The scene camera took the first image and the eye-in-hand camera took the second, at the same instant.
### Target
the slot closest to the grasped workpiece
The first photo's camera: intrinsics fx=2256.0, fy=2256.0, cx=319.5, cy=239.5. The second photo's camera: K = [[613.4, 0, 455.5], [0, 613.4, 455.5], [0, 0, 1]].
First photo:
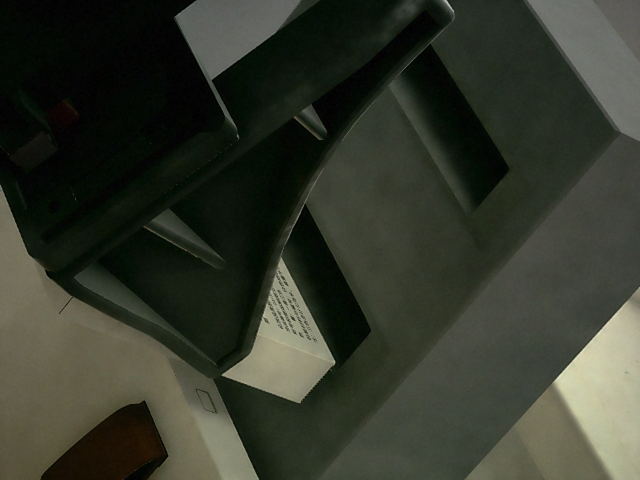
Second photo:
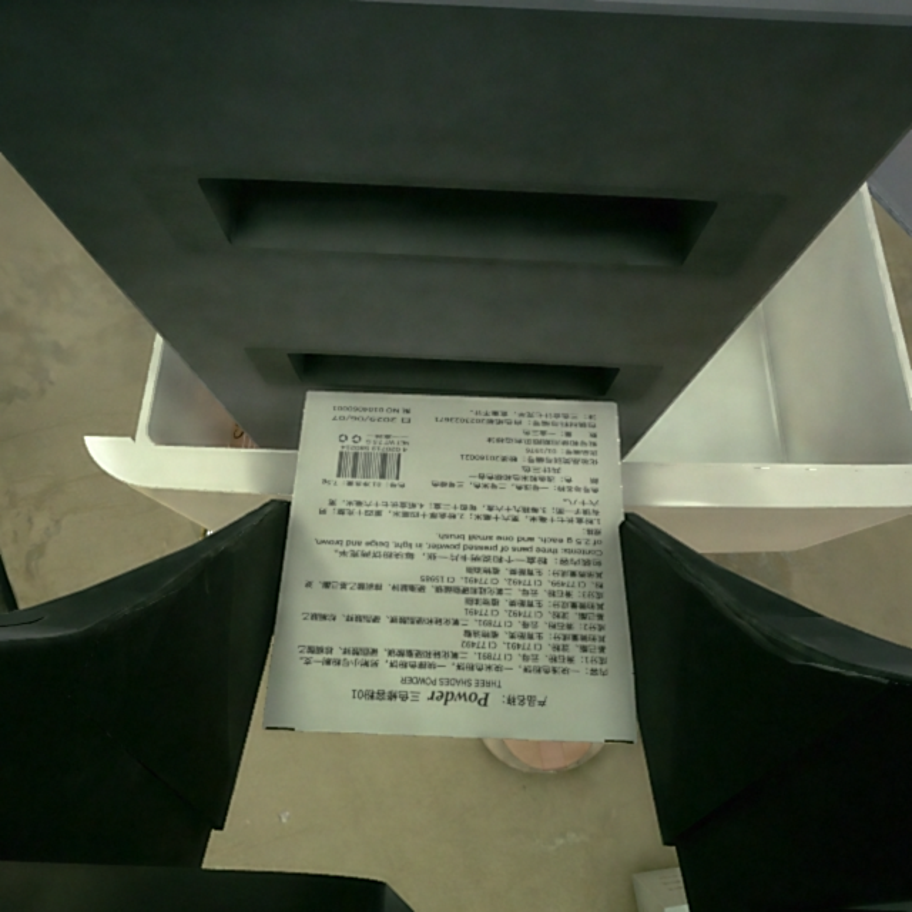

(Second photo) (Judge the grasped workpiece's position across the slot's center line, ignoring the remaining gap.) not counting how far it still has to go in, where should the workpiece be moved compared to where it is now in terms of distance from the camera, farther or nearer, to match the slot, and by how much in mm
nearer, 10.8 mm
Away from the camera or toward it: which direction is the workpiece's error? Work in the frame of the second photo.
Away from the camera.
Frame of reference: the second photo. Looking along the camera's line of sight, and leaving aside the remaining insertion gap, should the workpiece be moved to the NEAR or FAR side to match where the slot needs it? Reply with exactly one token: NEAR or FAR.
NEAR
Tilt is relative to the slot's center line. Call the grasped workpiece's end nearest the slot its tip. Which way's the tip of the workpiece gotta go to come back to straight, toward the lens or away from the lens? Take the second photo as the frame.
Toward
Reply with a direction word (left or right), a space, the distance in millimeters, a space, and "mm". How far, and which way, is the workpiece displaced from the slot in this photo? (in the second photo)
right 2.4 mm
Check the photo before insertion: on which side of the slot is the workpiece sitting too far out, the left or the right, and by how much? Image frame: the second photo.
The right, 2.4 mm
